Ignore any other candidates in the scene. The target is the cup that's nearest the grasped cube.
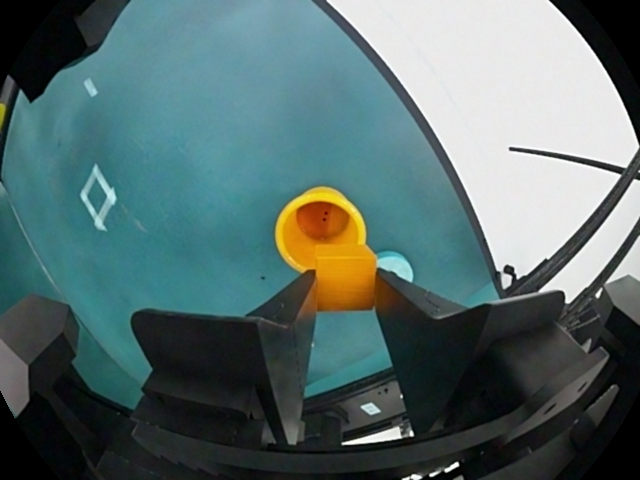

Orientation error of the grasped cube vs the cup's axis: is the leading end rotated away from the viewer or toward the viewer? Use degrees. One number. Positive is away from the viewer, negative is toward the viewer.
11

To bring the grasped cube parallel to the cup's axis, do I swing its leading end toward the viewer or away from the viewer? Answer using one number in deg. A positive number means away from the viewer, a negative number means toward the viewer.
-11

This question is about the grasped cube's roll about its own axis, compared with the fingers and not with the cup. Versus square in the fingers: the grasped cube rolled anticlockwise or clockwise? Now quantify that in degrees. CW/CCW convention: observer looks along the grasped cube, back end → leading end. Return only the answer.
Clockwise, 1°

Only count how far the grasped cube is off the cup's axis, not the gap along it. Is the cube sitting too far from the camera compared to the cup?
Yes

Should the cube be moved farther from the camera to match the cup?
No

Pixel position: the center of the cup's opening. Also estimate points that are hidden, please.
x=320, y=238

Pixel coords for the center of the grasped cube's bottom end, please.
x=340, y=267

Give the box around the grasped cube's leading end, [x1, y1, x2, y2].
[315, 244, 365, 290]

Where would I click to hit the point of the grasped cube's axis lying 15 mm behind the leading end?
x=343, y=277

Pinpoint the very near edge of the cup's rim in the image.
x=320, y=200

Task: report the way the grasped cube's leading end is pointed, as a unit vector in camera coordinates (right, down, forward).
[-0.01, -0.19, 0.98]

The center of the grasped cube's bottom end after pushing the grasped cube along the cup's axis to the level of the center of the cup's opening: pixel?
x=338, y=240
